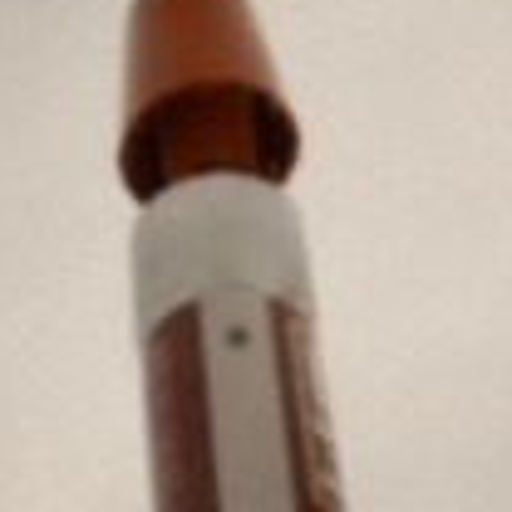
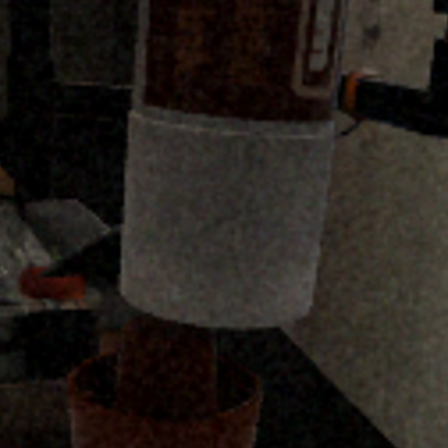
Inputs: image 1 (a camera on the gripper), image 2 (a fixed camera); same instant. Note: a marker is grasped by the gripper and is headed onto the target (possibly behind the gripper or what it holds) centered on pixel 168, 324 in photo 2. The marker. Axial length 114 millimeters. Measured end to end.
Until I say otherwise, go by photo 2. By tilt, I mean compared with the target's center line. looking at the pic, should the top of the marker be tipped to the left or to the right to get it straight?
left
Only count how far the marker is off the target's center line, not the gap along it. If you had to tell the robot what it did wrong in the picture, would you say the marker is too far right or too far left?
I'd say it's too far right.
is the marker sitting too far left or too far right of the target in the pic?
too far right
